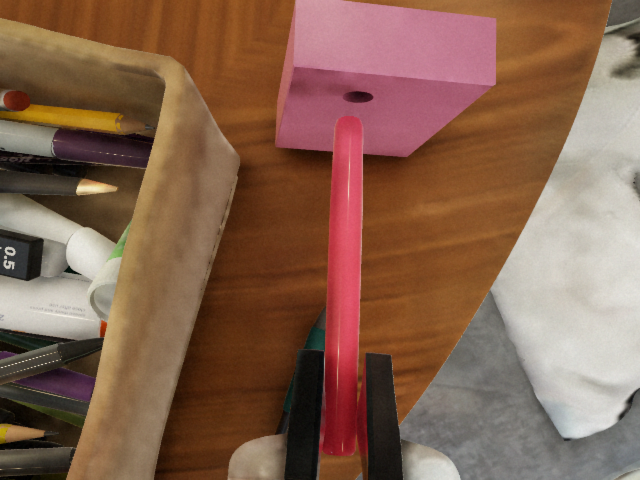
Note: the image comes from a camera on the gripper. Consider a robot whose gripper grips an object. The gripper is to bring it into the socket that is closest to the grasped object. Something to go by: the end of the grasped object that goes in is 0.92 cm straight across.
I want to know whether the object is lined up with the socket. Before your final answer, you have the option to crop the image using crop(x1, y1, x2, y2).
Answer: crop(230, 30, 460, 260)
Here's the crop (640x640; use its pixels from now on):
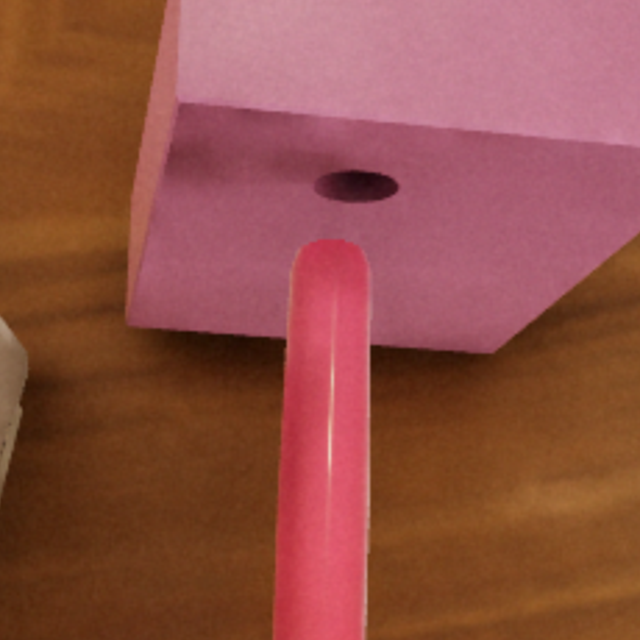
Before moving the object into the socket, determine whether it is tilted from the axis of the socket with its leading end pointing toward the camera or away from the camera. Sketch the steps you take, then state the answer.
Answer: If it were straight, the object would be seen about 71° from end-on
It's seen about 62° from end-on
Its tail end leans 71 - 62 = 9° toward the camera, so its leading end points away from the camera
Answer: away
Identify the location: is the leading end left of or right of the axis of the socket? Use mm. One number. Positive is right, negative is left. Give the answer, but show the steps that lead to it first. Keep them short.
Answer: Leading end at (331, 247), socket at (355, 187)
Gap along the axis ≈ 10.5 mm
Pushed straight in, it lands at (334, 157)
Its miss has a component of 22.0 px left
Scale that way ≈ 8.65 px/mm
Offset = 22.0 / 8.65 = 2.5 mm
Answer: -2.5
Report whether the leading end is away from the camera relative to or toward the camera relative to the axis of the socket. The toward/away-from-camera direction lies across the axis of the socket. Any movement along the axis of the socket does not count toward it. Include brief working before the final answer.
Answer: Leading end at (331, 247), socket at (355, 187)
Gap along the axis ≈ 10.5 mm
Pushed straight in, it lands at (334, 157)
Its miss has a component of 28.9 px toward the camera
Scale that way ≈ 3.28 px/mm
Offset = 28.9 / 3.28 = 8.8 mm
Answer: toward
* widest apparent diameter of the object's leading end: 72 px
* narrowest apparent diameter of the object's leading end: 34 px
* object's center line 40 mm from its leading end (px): (320, 591)
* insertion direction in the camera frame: [0.04, -0.99, 0.10]
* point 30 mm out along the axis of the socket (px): (347, 435)
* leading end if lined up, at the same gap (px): (352, 272)
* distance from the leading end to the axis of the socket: 9.2 mm
